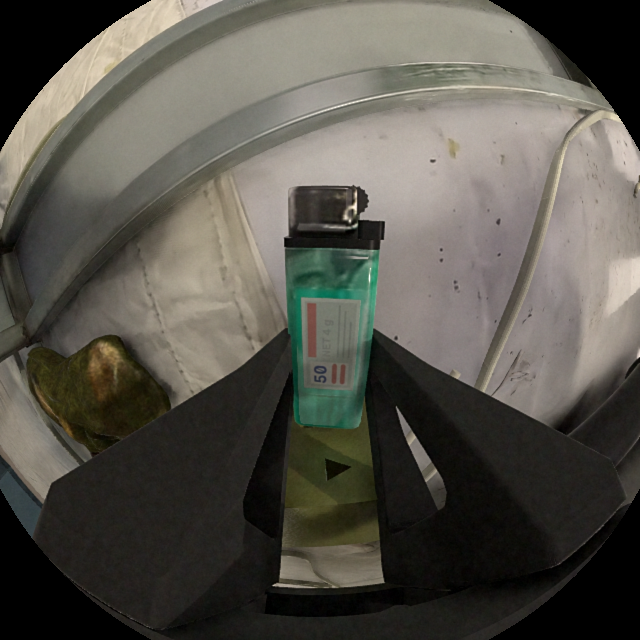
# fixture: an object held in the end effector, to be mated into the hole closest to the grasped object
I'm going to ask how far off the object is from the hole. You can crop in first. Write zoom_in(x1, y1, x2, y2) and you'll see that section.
zoom_in(170, 140, 560, 530)
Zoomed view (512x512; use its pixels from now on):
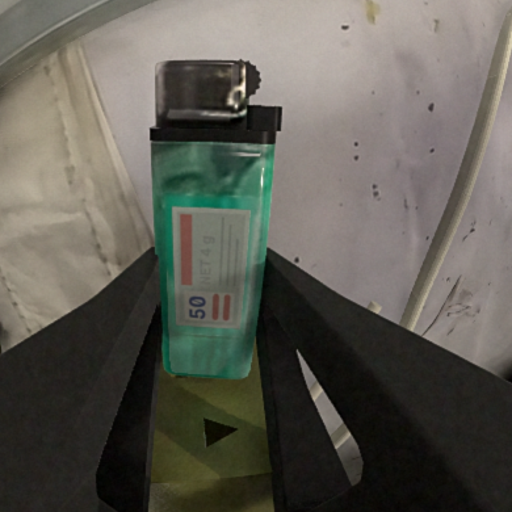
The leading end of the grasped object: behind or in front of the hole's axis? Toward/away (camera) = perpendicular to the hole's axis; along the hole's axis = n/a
in front
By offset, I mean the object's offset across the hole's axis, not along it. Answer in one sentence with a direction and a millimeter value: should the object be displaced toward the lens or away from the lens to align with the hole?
It should be displaced 6.5 mm away from the lens.
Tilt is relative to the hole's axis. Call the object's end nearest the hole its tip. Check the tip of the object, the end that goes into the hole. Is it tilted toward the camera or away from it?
Away from it
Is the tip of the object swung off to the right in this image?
No.
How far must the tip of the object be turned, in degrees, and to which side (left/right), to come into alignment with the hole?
4 degrees, right
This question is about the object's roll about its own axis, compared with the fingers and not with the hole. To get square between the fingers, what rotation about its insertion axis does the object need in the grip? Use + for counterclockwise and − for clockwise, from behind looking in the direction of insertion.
7°
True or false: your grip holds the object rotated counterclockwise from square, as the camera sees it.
False
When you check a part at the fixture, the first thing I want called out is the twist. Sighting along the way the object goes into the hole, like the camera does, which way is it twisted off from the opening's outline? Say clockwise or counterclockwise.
clockwise
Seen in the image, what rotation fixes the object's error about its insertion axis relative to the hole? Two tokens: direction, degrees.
anticlockwise 8
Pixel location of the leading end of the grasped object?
[206, 365]
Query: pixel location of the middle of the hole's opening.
[209, 363]
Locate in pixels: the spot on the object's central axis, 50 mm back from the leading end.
[211, 200]
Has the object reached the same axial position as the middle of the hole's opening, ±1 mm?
no
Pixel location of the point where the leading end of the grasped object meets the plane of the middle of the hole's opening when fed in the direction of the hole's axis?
[207, 377]
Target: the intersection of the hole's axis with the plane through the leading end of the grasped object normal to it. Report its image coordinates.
[208, 351]
